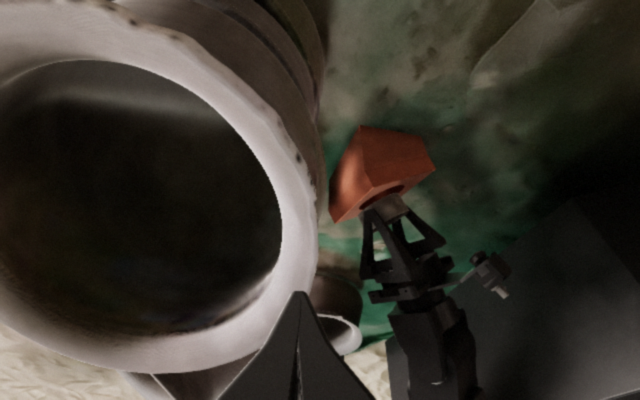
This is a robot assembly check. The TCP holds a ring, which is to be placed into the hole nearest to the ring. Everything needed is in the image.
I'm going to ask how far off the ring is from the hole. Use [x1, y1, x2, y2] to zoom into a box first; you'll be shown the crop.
[310, 150, 410, 250]
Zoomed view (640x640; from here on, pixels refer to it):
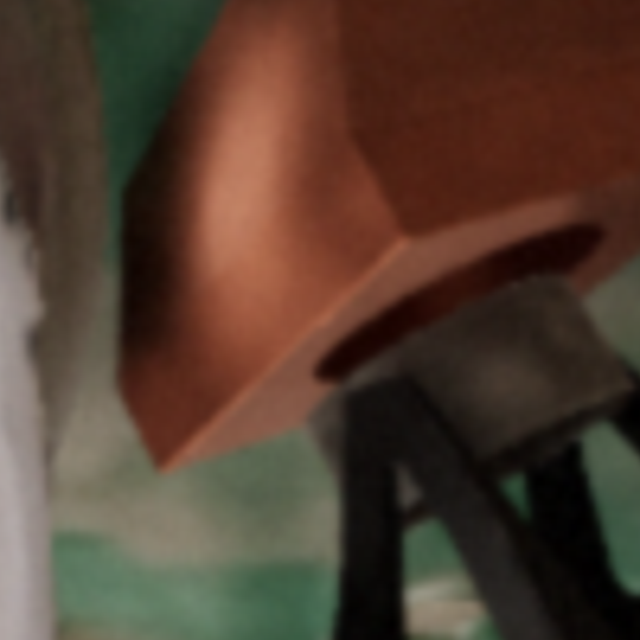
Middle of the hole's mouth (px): [458, 306]
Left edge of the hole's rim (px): [316, 379]
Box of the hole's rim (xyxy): [314, 223, 604, 383]
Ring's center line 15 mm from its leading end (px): [473, 418]
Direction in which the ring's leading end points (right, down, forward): [-0.46, -0.85, 0.26]
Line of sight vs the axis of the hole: 78°
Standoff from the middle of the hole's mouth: 5.7 mm
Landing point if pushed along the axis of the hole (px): [419, 325]
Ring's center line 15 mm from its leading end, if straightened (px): [469, 419]

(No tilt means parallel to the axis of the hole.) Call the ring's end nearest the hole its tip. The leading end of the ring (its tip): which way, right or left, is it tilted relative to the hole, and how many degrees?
Left, 3°

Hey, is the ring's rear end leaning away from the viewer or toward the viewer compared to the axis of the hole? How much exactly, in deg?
2° away
